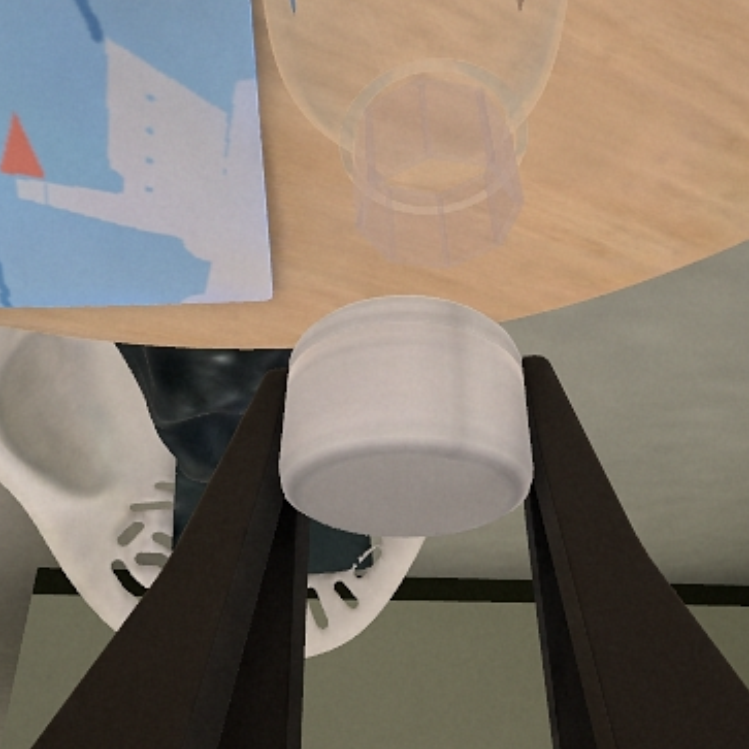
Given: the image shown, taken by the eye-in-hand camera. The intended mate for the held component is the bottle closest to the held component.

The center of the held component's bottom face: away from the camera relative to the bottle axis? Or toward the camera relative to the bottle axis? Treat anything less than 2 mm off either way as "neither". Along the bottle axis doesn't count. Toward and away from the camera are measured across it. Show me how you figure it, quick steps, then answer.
Leading end at (405, 355), bottle at (438, 215)
Gap along the axis ≈ 25.2 mm
Pushed straight on, it lands at (396, 224)
Its miss has a component of 4.6 px away from the camera
Scale that way ≈ 4.3 px/mm
Offset = 4.6 / 4.3 = 1.1 mm
Answer: neither
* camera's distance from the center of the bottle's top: 12.3 cm
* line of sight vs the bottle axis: 47°
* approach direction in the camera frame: [-0.06, -0.84, 0.55]
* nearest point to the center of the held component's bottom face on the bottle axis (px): (453, 347)
